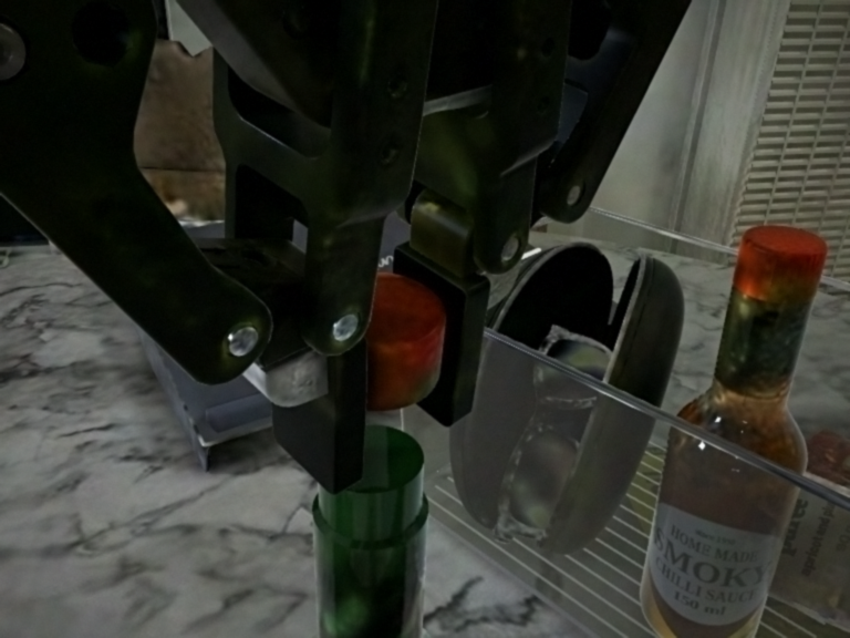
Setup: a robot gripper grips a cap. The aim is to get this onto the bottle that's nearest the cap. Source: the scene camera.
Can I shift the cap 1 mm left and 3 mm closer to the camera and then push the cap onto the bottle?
Not yet. Swing the cap's top 8° farther from the camera, pivoting on its leading end. Then make that move, and guide it straight on.

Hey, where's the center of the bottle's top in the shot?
[370, 457]

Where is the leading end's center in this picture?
[376, 367]

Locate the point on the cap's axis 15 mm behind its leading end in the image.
[378, 308]

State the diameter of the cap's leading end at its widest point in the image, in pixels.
128 px

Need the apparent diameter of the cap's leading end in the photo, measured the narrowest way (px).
84 px

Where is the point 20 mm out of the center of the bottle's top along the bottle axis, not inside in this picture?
[369, 377]

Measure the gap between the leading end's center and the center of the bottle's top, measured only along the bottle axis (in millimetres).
20 mm

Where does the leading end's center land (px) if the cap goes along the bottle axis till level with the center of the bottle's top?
[376, 447]

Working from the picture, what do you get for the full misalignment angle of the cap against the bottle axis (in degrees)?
9°

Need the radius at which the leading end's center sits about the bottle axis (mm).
3 mm
